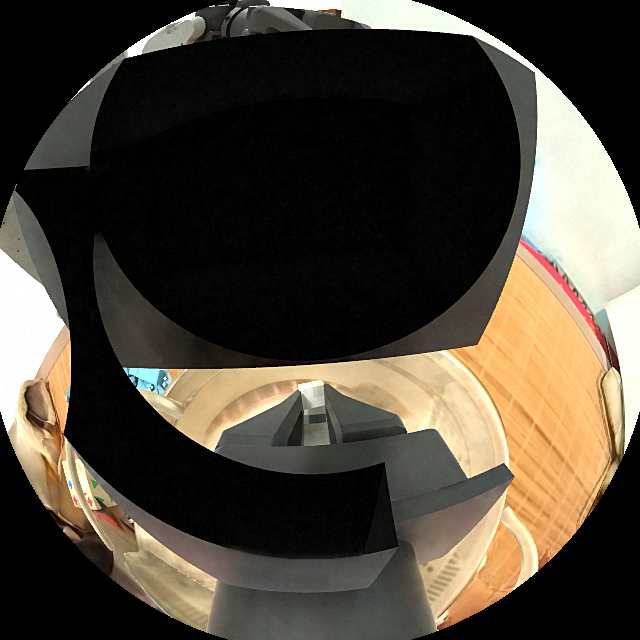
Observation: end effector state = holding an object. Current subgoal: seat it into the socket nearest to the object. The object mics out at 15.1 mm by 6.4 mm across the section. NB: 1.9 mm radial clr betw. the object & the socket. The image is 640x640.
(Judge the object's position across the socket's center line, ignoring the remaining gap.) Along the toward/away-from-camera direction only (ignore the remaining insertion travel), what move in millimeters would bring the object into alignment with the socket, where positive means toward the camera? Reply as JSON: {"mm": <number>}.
{"mm": -8.2}
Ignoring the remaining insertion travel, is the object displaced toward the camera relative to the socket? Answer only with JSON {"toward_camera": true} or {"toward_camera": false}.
{"toward_camera": true}
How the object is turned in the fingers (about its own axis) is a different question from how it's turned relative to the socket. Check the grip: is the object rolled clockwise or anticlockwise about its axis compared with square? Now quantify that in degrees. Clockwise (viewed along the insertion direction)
16° anticlockwise
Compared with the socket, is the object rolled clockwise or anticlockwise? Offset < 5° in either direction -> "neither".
Anticlockwise
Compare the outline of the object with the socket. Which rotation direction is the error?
Counterclockwise
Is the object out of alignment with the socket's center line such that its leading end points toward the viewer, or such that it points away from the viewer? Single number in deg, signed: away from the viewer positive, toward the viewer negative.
3
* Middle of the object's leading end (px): [313, 404]
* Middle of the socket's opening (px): [314, 418]
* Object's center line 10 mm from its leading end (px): [311, 391]
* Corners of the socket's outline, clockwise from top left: [300, 415], [326, 413], [328, 421], [300, 424]
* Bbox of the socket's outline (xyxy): [300, 413, 328, 424]
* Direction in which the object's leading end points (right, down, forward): [0.07, 0.96, 0.26]
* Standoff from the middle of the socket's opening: 17.5 mm
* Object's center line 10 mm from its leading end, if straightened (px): [311, 391]
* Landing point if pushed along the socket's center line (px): [315, 425]
